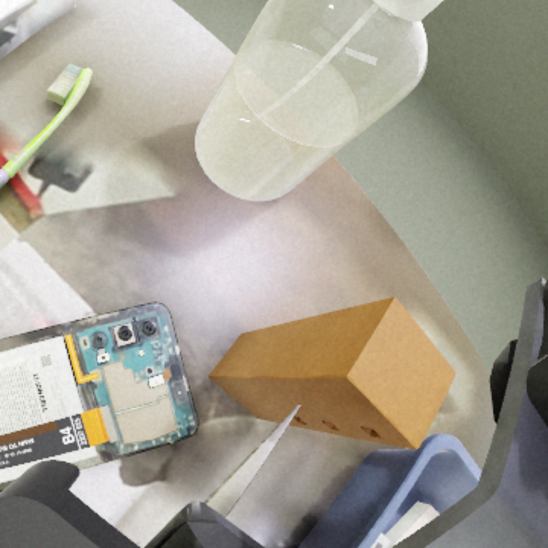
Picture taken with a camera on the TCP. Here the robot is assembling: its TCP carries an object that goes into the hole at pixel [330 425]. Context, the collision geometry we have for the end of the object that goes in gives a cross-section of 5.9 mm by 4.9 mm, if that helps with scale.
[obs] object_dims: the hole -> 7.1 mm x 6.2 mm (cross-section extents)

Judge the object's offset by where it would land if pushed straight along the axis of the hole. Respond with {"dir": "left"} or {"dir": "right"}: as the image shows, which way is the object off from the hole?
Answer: {"dir": "left"}
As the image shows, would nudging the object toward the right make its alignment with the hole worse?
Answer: No
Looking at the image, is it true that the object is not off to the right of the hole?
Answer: Yes
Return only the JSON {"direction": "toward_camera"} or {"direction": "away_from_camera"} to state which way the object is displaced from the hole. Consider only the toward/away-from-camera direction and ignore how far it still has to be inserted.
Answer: {"direction": "toward_camera"}
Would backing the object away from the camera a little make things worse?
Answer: No
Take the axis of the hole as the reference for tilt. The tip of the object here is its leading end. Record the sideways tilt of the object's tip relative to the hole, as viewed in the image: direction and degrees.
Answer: Right, 3°
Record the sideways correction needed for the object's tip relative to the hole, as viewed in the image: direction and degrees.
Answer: Left, 3°
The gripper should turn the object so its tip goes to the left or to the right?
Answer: So the tip goes to the left.
